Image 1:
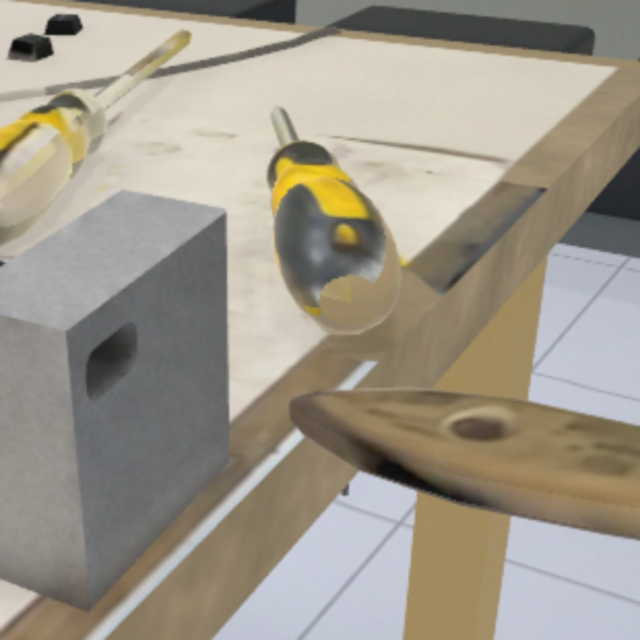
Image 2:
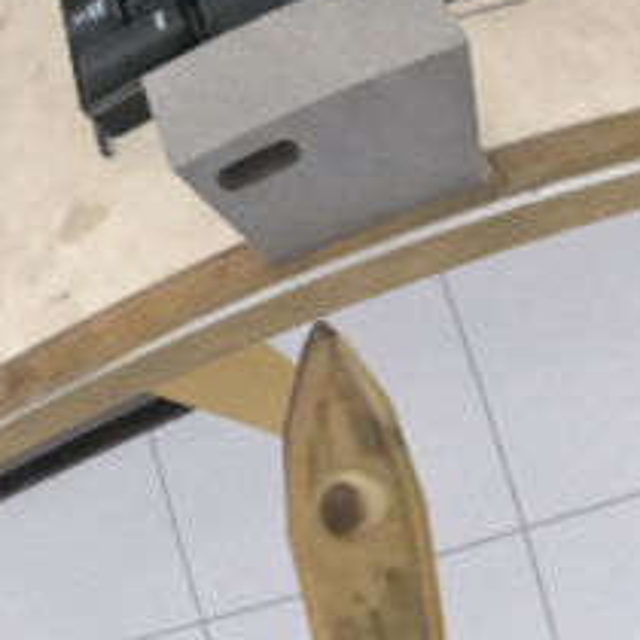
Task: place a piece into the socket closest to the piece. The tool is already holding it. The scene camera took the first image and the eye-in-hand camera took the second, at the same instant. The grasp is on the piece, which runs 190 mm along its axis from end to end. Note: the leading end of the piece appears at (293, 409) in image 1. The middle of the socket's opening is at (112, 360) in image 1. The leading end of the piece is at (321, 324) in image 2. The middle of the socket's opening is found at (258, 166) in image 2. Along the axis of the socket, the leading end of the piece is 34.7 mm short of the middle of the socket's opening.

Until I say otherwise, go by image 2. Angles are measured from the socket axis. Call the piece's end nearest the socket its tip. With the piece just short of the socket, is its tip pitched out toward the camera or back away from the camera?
Back away from the camera

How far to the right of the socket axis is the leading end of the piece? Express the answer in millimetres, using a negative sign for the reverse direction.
0.3

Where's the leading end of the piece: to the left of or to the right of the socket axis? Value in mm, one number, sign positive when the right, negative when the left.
0.3

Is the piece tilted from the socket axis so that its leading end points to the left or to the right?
right
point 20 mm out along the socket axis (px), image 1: (213, 387)
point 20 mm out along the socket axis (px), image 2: (292, 253)
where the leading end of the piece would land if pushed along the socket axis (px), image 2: (260, 166)
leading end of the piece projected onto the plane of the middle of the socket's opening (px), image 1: (113, 362)
